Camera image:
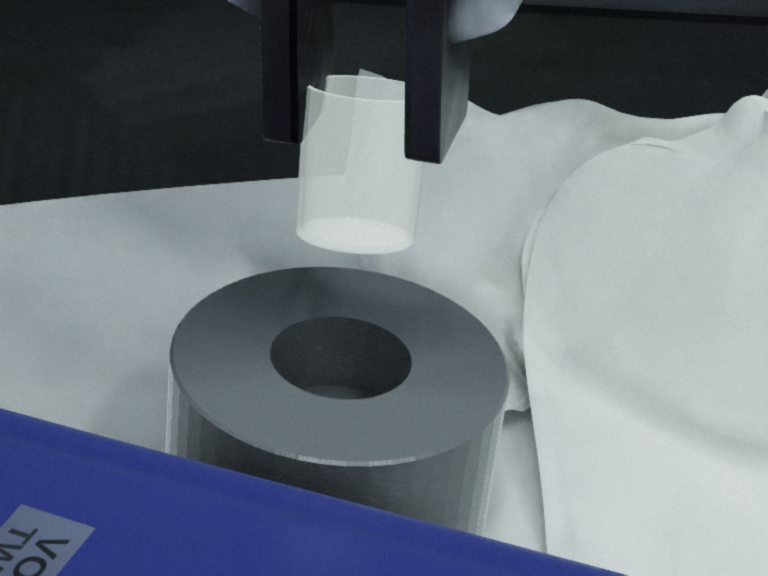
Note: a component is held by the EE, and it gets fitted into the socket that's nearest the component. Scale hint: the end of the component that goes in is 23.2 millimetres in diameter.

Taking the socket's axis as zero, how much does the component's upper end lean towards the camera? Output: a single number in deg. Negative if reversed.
-16
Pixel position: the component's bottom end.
[354, 238]
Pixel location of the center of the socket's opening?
[341, 356]
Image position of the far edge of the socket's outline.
[345, 317]
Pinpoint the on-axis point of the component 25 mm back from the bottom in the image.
[366, 108]
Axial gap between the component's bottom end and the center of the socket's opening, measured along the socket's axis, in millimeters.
27.2 mm
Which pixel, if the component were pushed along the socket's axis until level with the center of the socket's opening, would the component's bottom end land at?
[342, 356]
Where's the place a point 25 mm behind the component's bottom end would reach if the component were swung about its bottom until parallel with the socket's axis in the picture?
[367, 121]
